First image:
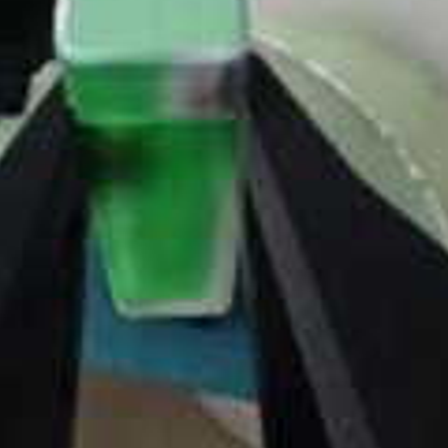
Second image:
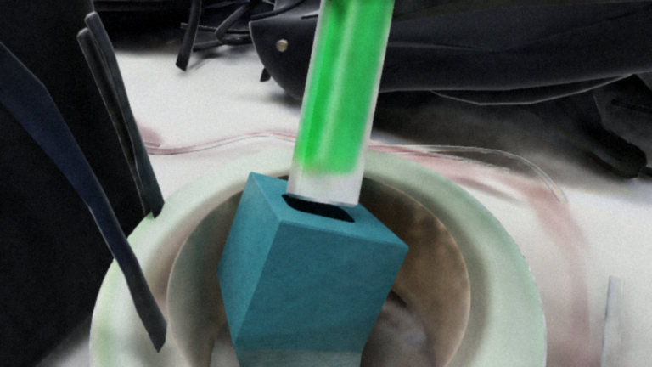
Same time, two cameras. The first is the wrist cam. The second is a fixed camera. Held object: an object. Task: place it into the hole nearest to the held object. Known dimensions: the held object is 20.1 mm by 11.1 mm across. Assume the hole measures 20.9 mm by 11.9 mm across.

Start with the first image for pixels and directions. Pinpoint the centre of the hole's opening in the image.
(170, 283)
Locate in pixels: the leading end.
(173, 281)
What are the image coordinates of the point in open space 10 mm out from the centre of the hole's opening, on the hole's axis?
(169, 283)
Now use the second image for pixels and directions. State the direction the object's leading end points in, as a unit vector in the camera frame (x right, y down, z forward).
[-0.18, 0.98, 0.00]
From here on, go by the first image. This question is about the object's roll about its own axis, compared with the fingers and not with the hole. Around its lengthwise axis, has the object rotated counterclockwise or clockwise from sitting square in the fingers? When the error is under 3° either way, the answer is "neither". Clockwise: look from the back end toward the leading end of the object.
neither
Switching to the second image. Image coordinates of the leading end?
(321, 201)
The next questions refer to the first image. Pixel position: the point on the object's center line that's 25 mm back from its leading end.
(169, 229)
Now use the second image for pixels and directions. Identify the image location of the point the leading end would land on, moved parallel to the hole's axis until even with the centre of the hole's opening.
(319, 208)
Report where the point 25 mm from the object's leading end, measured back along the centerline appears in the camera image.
(338, 113)
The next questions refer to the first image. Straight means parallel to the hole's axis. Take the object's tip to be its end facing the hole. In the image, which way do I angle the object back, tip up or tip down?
Tip up
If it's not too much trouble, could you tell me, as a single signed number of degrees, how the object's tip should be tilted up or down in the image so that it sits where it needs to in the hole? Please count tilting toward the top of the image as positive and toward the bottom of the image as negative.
+16°
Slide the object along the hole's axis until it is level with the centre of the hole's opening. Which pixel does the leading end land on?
(173, 281)
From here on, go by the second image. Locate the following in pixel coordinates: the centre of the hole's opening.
(318, 208)
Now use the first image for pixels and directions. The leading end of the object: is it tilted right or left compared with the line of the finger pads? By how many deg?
1° right
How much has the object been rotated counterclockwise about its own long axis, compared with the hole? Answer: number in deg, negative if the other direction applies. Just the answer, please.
11
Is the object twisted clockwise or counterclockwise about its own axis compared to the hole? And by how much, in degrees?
11° counterclockwise
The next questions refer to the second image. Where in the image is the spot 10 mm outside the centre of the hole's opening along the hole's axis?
(331, 175)
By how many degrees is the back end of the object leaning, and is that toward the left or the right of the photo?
11°, toward the left.
